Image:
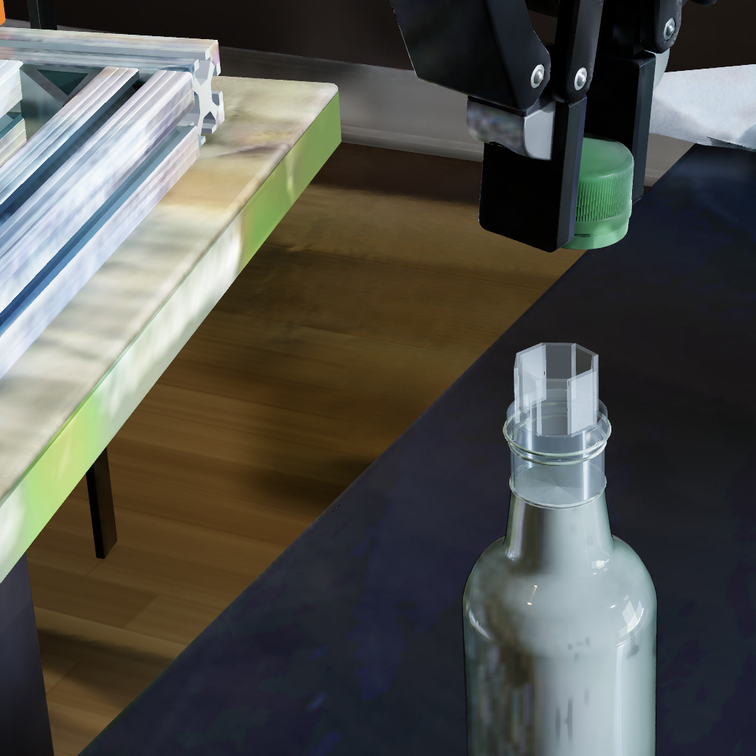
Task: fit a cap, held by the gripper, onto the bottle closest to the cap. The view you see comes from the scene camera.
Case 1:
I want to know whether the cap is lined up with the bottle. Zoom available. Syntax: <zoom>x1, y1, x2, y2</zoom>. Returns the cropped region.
<zoom>400, 140, 690, 430</zoom>
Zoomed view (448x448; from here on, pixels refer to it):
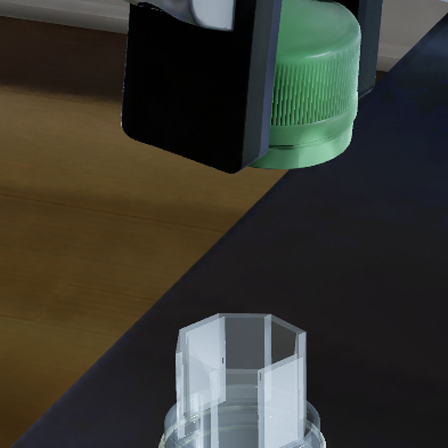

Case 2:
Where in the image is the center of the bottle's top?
x=241, y=342

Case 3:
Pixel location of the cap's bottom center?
x=268, y=132

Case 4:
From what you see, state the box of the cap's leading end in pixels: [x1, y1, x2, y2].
[185, 95, 350, 170]

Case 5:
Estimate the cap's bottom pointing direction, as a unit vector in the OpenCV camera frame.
[-0.02, 0.86, 0.51]

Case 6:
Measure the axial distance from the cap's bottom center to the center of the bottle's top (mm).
30.1 mm

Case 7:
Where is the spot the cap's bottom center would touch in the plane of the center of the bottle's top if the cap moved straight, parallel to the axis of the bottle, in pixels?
x=269, y=309

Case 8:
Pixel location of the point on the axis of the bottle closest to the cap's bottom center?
x=238, y=163

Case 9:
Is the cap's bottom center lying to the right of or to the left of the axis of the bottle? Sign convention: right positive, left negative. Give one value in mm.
+4.5

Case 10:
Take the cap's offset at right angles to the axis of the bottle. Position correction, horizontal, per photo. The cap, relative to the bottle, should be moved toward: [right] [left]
Left

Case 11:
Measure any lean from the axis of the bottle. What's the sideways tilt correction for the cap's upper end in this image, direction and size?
Left, 4°

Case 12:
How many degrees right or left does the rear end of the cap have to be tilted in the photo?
4° left.

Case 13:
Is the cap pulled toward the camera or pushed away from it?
pushed

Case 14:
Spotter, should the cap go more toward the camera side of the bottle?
Yes

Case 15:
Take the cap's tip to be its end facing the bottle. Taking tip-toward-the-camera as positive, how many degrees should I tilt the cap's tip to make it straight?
2 degrees

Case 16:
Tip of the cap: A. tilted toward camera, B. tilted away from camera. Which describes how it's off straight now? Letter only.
B
